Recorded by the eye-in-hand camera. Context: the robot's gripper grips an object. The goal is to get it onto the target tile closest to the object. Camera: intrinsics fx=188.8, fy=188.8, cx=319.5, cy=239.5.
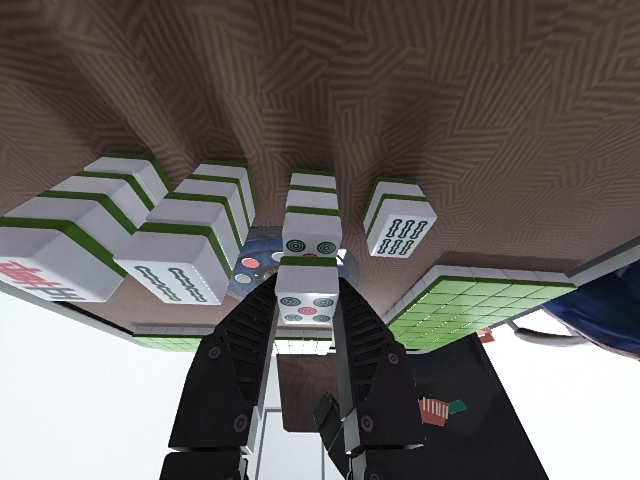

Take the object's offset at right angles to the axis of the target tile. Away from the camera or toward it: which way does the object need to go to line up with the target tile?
toward

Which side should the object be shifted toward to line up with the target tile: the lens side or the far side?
the lens side

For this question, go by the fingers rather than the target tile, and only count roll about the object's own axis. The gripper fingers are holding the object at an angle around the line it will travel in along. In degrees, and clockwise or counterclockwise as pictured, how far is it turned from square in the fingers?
5 degrees, counterclockwise

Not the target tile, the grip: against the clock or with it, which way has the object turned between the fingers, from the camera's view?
against

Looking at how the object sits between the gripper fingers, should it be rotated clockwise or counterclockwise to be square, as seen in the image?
Clockwise

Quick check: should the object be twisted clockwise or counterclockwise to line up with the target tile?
clockwise

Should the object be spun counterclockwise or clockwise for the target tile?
Clockwise

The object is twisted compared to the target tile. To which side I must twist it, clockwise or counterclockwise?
Clockwise
